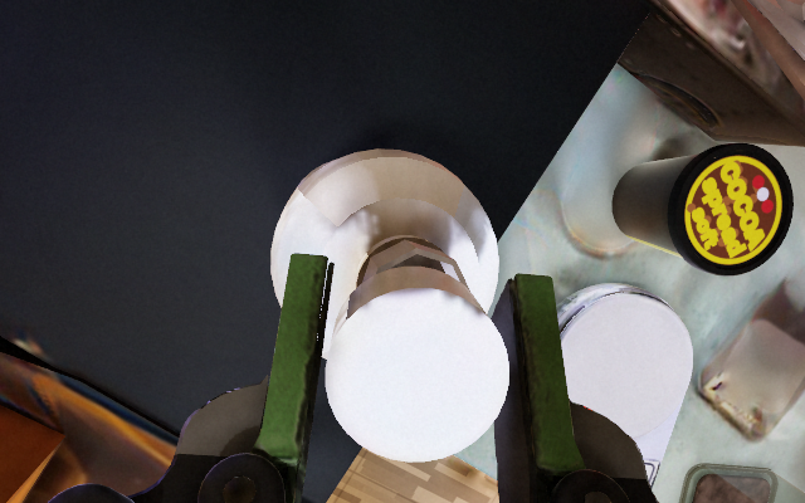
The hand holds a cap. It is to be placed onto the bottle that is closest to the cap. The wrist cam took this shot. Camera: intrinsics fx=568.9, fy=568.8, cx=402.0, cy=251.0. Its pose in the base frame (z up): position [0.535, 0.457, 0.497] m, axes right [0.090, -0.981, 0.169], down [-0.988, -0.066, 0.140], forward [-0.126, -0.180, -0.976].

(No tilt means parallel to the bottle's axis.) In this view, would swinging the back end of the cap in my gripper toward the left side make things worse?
Yes

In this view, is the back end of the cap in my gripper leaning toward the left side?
Yes

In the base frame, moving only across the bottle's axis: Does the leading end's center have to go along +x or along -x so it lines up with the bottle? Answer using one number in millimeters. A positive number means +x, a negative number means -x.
3.6

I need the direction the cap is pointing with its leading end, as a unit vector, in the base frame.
[0.05, -0.11, -0.99]

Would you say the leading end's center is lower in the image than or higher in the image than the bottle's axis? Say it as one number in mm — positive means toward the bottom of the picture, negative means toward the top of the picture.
3.1

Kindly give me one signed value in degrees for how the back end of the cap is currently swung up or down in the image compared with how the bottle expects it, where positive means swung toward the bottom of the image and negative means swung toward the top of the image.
+2.1°

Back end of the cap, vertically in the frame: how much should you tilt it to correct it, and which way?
2.1°, up

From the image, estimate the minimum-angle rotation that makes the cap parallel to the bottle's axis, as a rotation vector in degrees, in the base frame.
[6, 3, 0]

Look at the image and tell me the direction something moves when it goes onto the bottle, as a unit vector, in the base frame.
[0.00, 0.00, -1.00]

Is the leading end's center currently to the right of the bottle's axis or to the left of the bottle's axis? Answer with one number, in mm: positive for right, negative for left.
-6.2

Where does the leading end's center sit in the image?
(411, 342)

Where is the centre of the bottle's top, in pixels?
(419, 303)

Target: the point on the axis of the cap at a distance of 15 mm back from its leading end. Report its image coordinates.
(416, 370)

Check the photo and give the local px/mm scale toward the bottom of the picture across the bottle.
3.9

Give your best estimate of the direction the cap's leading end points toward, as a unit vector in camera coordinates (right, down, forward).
[-0.05, -0.18, 0.98]

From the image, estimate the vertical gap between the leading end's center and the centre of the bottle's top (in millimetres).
22.1

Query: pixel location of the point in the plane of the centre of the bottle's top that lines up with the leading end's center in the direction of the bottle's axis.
(394, 316)

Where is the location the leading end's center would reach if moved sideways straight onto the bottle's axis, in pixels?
(440, 327)
